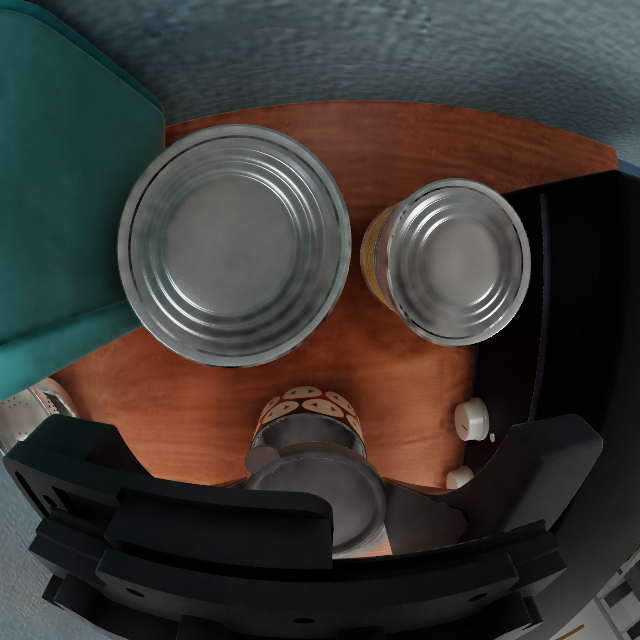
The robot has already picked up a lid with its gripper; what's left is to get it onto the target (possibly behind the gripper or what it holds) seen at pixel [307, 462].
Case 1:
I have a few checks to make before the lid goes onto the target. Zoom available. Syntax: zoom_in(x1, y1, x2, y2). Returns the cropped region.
zoom_in(180, 360, 420, 600)
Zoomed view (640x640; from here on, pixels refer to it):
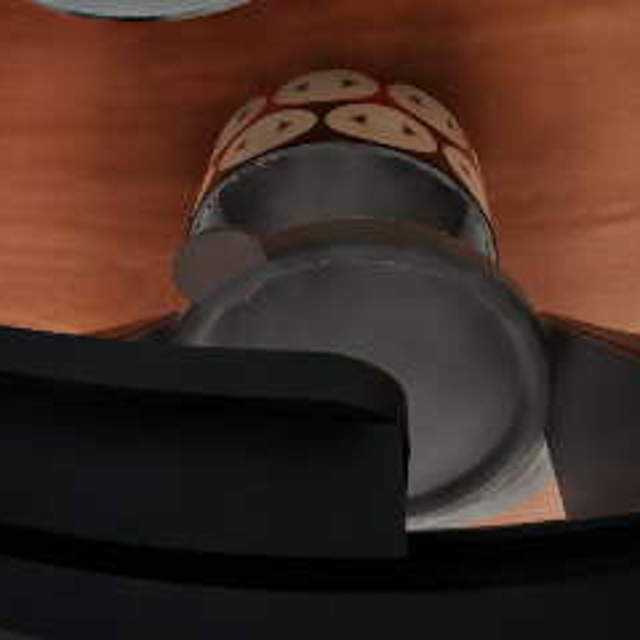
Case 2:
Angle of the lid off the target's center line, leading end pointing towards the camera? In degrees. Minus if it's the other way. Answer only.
-9.3
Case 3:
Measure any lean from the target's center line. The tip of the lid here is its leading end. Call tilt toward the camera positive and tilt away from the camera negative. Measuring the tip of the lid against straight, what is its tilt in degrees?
-9.3°
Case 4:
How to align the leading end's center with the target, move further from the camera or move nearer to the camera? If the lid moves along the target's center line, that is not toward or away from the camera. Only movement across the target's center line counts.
nearer
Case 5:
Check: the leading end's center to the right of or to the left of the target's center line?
right
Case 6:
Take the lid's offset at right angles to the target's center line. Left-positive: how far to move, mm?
4 mm
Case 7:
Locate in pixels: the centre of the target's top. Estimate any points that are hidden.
[340, 273]
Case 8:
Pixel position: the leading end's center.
[359, 375]
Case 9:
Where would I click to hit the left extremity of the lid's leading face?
[173, 362]
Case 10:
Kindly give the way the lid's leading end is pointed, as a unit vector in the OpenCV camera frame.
[0.00, -0.06, 1.00]
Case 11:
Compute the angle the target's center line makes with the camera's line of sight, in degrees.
39.1
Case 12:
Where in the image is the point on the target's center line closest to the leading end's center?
[336, 356]
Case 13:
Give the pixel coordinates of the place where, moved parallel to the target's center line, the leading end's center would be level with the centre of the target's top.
[360, 291]
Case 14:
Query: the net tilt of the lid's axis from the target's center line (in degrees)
9.3
